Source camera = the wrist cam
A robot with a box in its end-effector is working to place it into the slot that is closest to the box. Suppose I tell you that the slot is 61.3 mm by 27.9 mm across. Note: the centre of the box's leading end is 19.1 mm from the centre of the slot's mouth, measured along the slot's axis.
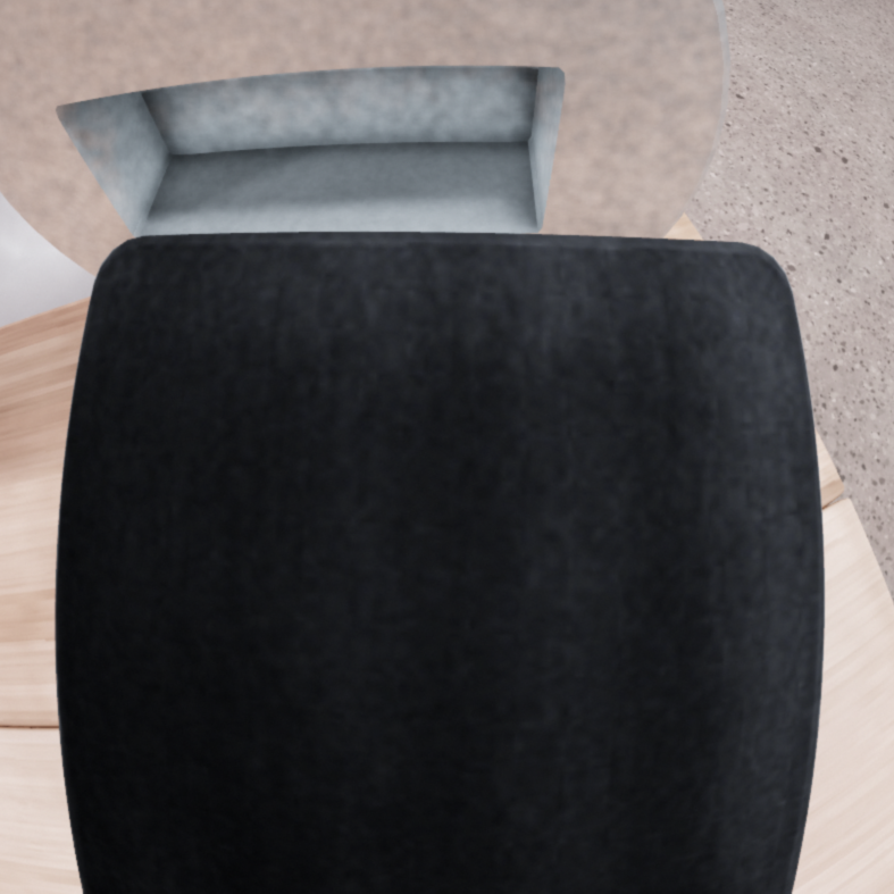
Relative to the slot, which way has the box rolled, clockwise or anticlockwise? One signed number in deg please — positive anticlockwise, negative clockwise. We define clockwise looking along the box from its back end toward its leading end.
-1
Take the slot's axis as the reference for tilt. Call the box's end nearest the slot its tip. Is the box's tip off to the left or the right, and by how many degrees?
The left, 3°
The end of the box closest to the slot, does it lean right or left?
It leans left.
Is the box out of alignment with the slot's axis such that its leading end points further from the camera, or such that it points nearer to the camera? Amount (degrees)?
Nearer, 10°
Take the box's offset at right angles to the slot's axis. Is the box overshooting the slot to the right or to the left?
right
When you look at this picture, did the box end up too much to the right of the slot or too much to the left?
right
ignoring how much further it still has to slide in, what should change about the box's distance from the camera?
make it farther
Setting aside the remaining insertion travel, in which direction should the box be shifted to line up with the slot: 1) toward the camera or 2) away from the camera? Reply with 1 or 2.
2
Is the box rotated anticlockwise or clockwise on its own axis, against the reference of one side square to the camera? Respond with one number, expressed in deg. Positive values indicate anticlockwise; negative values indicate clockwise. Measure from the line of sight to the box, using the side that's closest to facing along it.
1
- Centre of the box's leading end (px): (437, 285)
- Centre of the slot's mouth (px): (301, 164)
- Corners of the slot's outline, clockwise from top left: (51, 107), (567, 67), (541, 234), (136, 241)
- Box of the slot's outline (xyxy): [51, 67, 567, 241]
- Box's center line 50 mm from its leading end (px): (431, 805)
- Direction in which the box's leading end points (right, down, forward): [0.01, -0.93, 0.36]
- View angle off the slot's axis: 46°
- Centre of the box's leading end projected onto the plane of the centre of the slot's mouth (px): (441, 150)
